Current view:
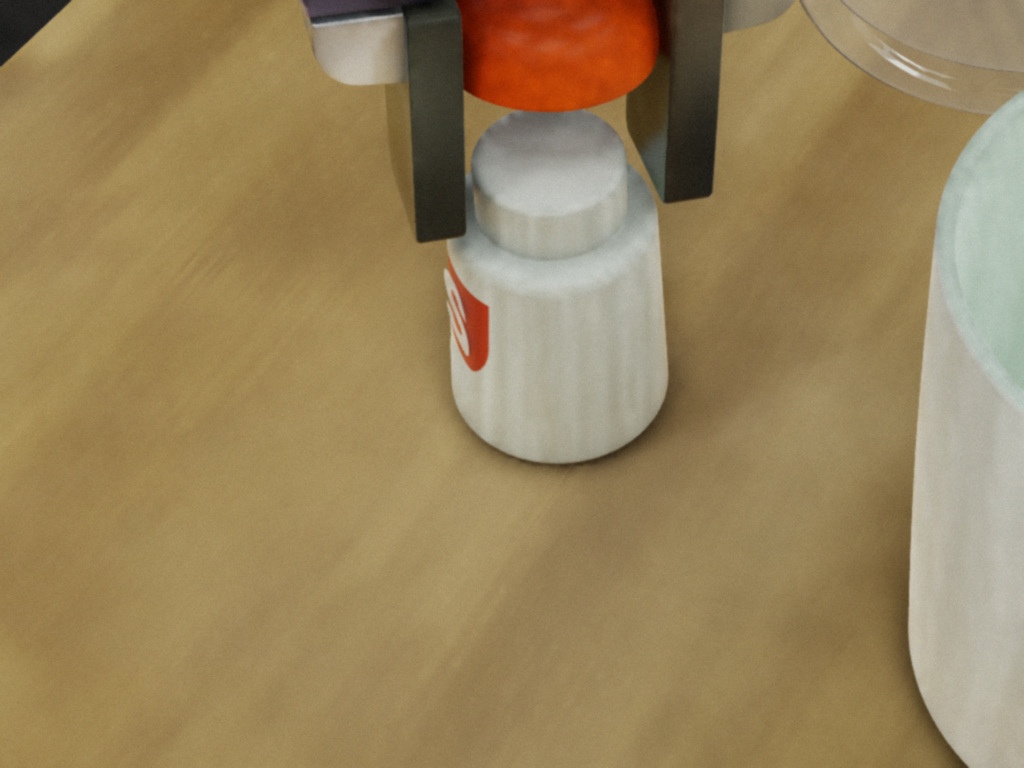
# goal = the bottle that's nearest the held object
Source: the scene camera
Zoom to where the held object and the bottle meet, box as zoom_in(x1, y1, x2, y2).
zoom_in(380, 0, 710, 330)
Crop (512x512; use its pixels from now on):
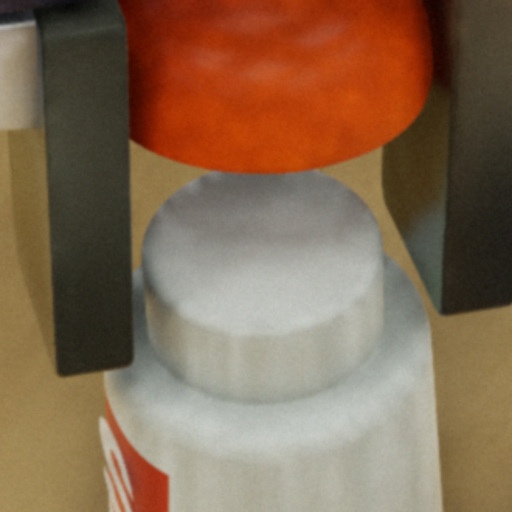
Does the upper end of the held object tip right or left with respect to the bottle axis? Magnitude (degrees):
2° right
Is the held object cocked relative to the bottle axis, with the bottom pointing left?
Yes
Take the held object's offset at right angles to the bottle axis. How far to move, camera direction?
4.8 mm toward the camera.
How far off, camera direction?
4.8 mm too far from the camera.
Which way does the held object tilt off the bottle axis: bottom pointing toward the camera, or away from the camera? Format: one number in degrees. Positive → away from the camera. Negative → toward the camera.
-9
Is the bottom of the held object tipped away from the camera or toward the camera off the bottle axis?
Toward
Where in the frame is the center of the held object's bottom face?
[262, 81]
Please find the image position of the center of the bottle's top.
[261, 242]
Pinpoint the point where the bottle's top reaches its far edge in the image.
[257, 157]
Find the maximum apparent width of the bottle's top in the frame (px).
239
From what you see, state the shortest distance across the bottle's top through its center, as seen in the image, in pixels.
170
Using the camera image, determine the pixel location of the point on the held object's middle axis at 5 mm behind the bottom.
[262, 32]
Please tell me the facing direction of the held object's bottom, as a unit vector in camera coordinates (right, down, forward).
[0.01, 0.74, 0.67]
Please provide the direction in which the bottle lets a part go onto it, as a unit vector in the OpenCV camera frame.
[0.05, 0.62, 0.78]
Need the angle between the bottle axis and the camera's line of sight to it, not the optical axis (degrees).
45
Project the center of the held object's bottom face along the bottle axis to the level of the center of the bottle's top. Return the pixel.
[268, 204]
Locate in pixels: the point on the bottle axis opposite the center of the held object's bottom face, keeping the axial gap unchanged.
[254, 119]
